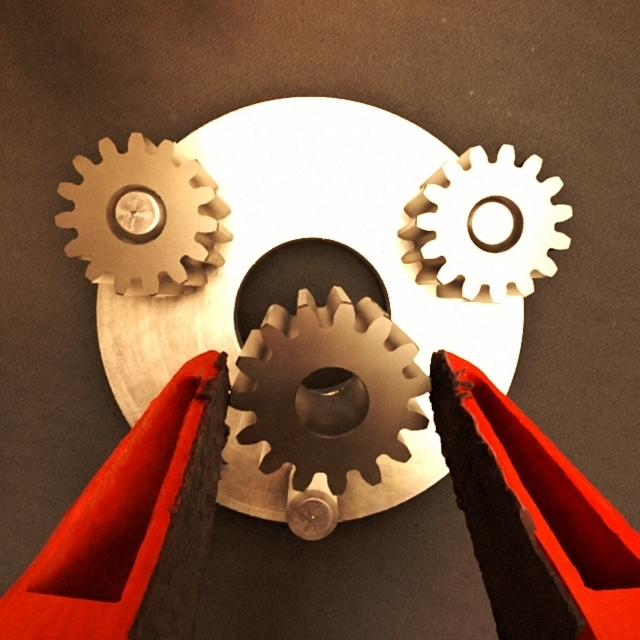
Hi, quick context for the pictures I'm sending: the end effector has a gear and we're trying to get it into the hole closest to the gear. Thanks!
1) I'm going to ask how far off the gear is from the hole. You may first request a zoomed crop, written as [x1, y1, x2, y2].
[170, 150, 520, 500]
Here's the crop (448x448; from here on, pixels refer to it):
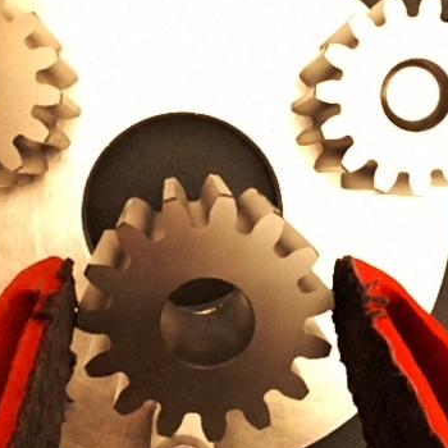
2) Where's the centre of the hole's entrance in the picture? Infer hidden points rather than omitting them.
(182, 213)
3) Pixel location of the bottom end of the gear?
(198, 277)
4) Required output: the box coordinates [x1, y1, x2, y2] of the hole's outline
[82, 111, 283, 312]
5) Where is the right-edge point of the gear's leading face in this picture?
(302, 277)
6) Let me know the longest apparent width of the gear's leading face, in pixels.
208 px
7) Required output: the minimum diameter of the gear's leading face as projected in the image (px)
199 px
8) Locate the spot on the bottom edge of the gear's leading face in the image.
(198, 375)
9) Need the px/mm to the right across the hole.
4.0
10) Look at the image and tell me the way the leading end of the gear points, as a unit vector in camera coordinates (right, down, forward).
[-0.04, -0.19, 0.98]
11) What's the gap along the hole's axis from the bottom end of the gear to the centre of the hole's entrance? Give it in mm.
Unclear when looking along the axis: about 25 to 41 mm. A look from the side would settle it.
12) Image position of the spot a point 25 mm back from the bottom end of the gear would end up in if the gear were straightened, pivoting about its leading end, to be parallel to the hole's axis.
(205, 303)
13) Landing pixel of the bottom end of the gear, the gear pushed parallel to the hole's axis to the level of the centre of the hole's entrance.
(194, 259)
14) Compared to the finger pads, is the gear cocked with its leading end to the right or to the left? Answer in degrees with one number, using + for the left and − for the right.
0
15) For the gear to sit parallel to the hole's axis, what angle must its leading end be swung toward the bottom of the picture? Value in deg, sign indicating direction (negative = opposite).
+7
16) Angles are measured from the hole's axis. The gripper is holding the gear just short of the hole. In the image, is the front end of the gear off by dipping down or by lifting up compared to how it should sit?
up
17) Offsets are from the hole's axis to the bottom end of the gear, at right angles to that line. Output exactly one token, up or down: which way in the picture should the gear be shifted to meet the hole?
up
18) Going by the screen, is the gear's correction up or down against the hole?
The correction is up on the screen.
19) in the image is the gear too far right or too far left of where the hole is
too far right
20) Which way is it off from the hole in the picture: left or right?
Right
